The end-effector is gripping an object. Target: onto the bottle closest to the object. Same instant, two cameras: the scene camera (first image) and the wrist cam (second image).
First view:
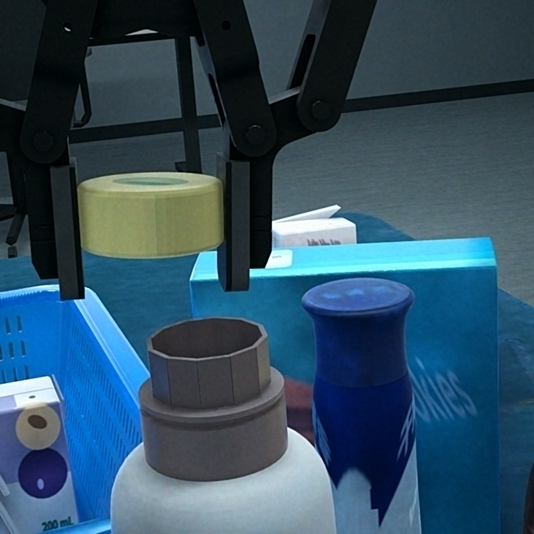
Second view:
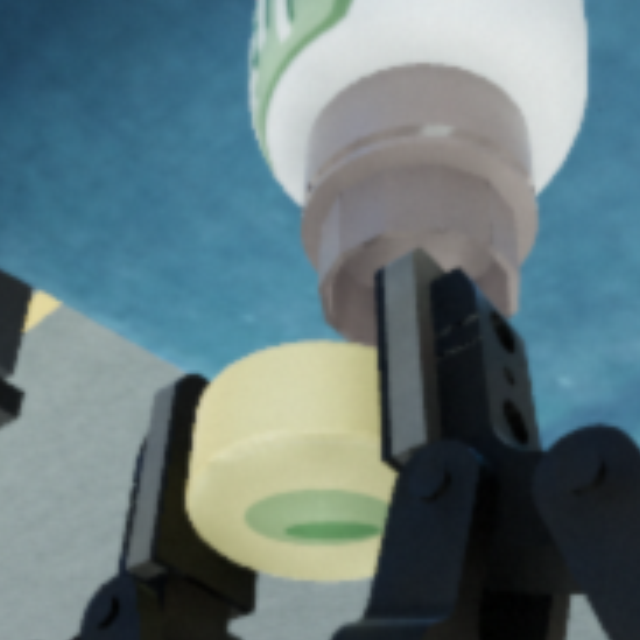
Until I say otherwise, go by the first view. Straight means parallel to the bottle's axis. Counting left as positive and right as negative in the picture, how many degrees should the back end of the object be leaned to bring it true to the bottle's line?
3.5°

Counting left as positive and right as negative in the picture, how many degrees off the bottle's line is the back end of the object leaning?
-3.5°

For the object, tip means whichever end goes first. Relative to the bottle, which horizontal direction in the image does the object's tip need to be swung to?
Right

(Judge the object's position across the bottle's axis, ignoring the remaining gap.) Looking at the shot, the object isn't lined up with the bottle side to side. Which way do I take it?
Right

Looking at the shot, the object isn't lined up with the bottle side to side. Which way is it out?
Left

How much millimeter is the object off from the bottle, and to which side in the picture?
12.4 mm to the left

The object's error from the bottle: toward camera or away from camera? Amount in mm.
Away from camera, 8.9 mm.

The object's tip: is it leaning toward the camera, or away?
toward

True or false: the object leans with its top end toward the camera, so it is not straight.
False
